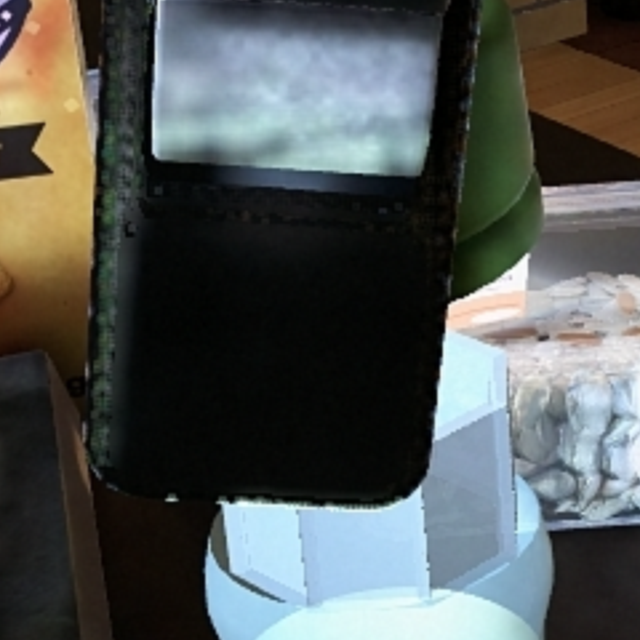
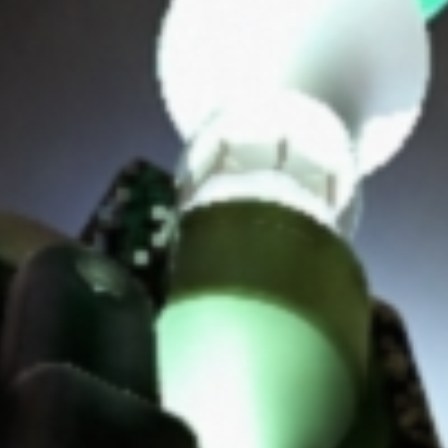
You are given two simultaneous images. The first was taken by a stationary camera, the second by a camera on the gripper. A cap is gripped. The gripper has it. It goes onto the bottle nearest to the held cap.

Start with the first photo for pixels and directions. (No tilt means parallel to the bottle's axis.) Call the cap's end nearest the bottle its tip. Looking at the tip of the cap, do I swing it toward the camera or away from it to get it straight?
Toward
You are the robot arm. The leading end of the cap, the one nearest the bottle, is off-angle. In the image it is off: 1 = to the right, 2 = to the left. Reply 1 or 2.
1
